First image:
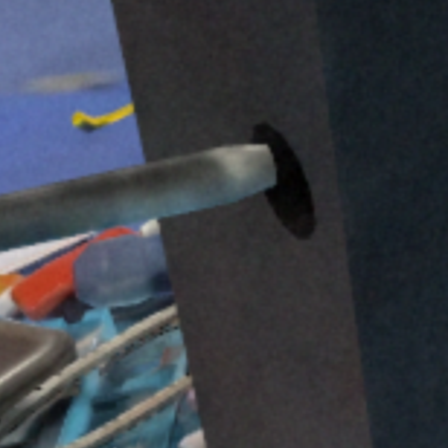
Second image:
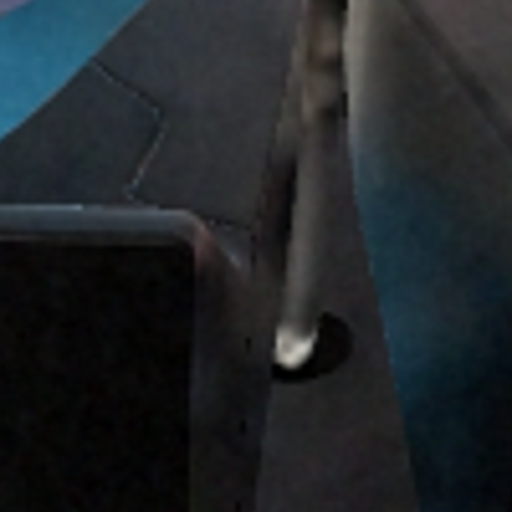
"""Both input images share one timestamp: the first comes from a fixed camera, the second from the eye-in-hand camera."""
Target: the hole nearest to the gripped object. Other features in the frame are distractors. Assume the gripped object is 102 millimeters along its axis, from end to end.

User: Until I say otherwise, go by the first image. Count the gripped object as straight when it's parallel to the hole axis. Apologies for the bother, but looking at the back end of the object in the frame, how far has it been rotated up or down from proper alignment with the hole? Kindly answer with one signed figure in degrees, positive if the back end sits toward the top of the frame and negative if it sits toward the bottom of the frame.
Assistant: +9°
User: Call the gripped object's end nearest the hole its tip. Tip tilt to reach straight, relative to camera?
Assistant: 9° away from the camera.
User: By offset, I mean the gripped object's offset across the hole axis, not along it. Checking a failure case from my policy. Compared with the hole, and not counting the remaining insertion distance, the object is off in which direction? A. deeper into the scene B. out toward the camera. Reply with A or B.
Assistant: B
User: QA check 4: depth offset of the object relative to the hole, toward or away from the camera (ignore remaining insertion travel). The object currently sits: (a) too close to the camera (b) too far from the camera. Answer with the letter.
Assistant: a
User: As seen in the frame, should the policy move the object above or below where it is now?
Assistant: Below
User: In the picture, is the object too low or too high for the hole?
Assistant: It's too high in the picture.
